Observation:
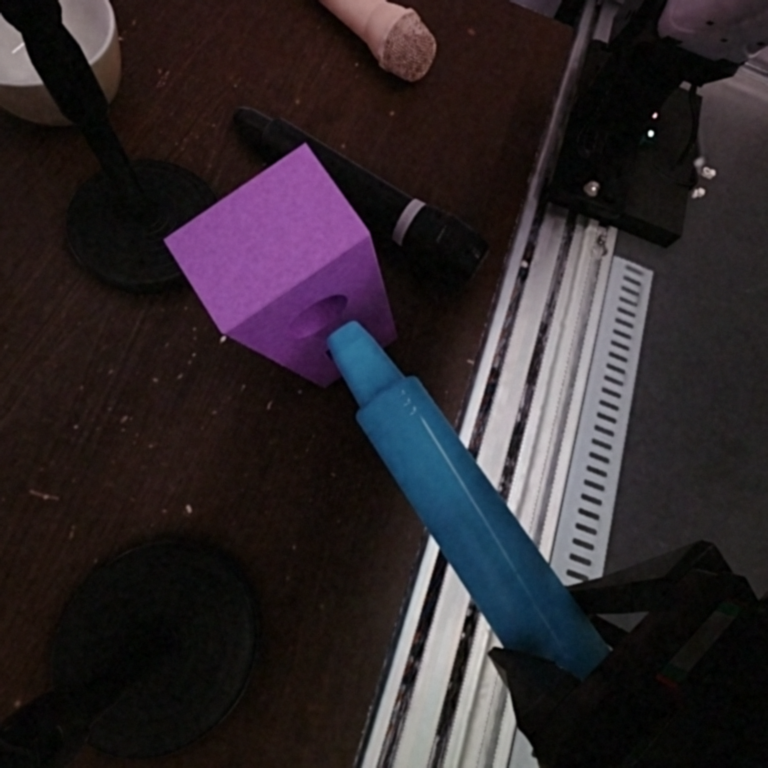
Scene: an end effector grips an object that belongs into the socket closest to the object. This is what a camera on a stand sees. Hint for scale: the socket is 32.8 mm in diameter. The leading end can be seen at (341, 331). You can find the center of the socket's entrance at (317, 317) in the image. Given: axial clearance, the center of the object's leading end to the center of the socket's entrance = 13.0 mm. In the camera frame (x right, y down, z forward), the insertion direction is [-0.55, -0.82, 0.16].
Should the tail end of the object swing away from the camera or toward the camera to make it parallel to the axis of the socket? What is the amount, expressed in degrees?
Away, 1°
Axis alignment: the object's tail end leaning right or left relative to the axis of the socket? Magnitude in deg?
0°
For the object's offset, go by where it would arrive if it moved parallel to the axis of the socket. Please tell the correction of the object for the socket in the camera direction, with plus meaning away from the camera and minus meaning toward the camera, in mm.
+3.3 mm
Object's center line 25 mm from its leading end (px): (372, 376)
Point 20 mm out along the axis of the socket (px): (341, 352)
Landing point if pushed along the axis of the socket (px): (326, 308)
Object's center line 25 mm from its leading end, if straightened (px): (372, 377)
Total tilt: 1°
